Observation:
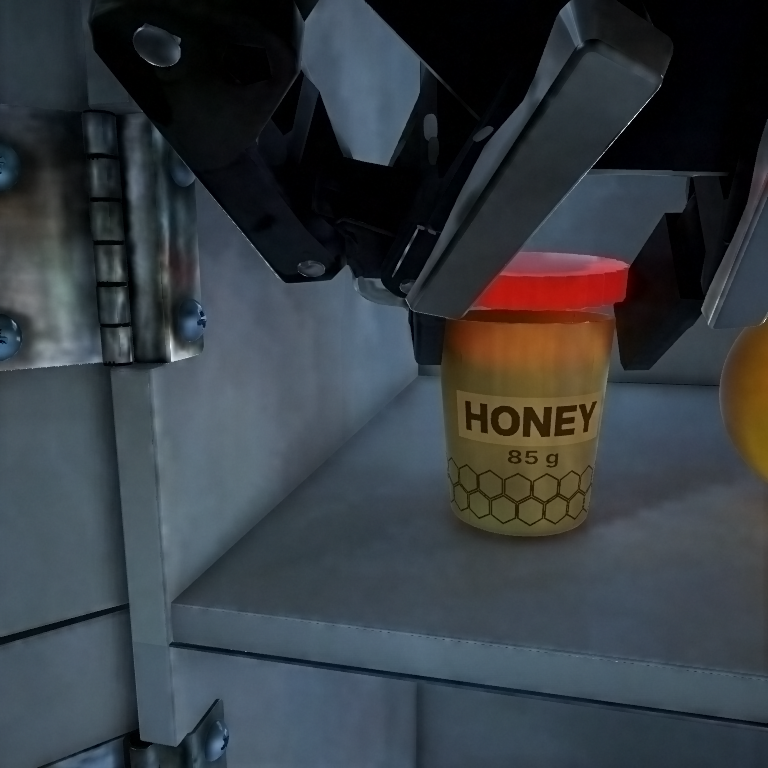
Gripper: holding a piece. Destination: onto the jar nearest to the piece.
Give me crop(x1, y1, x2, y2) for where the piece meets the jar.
crop(320, 120, 640, 440)
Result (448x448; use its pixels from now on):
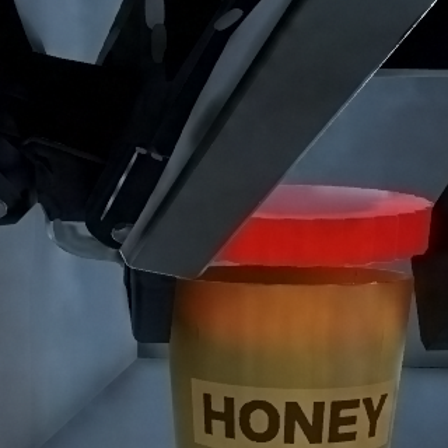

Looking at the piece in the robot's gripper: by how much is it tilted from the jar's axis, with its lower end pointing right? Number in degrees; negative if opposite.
-1

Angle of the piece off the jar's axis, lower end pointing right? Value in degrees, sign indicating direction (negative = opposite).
-1

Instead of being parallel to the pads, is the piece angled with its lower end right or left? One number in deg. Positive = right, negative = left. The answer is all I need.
2

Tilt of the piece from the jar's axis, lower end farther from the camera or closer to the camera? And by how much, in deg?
Farther, 7°

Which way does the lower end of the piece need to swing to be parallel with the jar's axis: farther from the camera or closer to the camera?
Closer

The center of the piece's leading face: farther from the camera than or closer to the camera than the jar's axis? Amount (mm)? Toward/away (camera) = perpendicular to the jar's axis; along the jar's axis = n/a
Hard to tell from this view: somewhere between 9.0 mm closer and 5.0 mm farther. I'd look again from closer, or from another side.

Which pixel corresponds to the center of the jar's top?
x=285, y=273

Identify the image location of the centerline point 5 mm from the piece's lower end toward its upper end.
x=289, y=214

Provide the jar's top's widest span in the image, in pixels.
252 px

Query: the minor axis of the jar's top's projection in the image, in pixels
21 px

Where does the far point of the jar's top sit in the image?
x=285, y=264

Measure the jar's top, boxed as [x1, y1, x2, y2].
[163, 264, 415, 285]

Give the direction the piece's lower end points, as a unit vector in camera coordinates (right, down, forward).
[0.01, 0.95, 0.30]

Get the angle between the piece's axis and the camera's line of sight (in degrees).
80°

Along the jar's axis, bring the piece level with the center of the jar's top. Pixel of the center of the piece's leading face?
x=287, y=272

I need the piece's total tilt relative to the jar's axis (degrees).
7°
